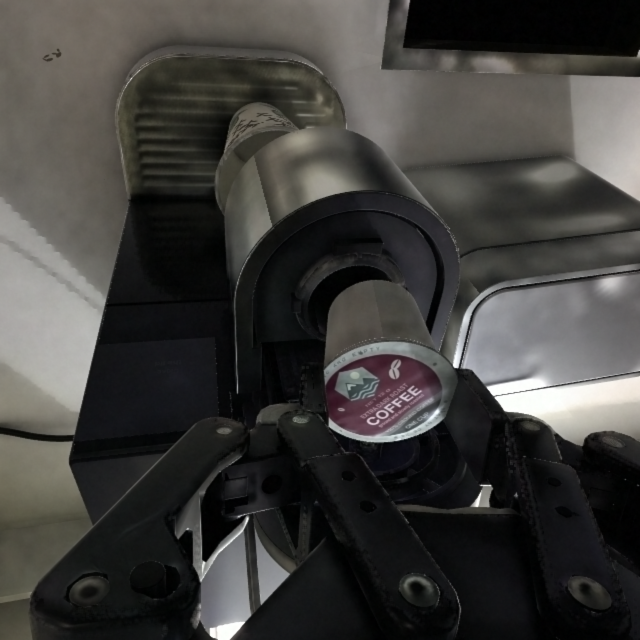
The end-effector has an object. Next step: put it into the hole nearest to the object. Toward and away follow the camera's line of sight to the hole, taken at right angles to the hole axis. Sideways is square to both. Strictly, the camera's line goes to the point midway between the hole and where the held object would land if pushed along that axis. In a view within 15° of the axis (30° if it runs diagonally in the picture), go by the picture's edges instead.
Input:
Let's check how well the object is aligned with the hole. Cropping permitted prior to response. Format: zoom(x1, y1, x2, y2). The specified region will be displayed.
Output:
zoom(170, 70, 500, 400)
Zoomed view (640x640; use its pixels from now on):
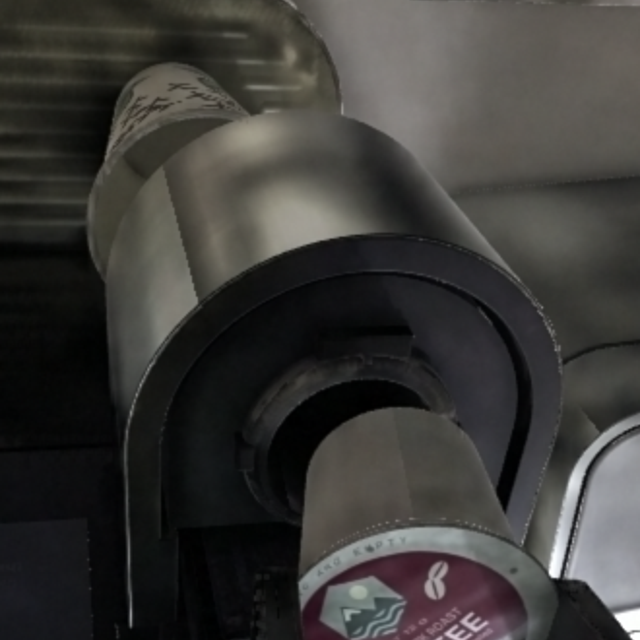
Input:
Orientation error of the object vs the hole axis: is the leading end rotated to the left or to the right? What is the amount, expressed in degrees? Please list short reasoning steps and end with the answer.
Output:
Leading end at [393, 478]
30 mm back along its center line: [408, 575]
If it were straight, that would be at [437, 575]
The difference has a component of 26.4 px to the left
At about 5.31 px/mm, that's 26.4 / 5.31 = 5.0 mm
Its rear end leans asin(5.0 / 30) = 10° that way, so its leading end points to the right
So: Right, 10°
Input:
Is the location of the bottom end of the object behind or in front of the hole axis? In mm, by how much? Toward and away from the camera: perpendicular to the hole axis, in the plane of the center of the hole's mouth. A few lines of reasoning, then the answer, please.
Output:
Leading end at [393, 478], hole at [354, 454]
Gap along the axis ≈ 38.4 mm
Pushed straight in, it lands at [349, 382]
Its miss has a component of 68.3 px toward the viewer
Scale that way ≈ 3.13 px/mm
Offset = 68.3 / 3.13 = 21.8 mm
So: In front, 21.8 mm
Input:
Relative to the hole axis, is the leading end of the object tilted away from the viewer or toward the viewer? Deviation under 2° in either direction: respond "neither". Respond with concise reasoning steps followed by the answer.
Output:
If it were straight, the object would be seen about 42° from end-on
It's seen about 38° from end-on
Its rear end leans 42 - 38 = 4° toward the viewer, so its leading end points away from the viewer
So: Away
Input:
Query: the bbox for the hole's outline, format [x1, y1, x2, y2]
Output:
[268, 379, 439, 521]
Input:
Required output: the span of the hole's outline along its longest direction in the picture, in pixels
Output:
178 px
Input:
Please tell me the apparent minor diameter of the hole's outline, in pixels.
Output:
135 px
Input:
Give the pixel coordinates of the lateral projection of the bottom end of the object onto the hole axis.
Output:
[396, 554]
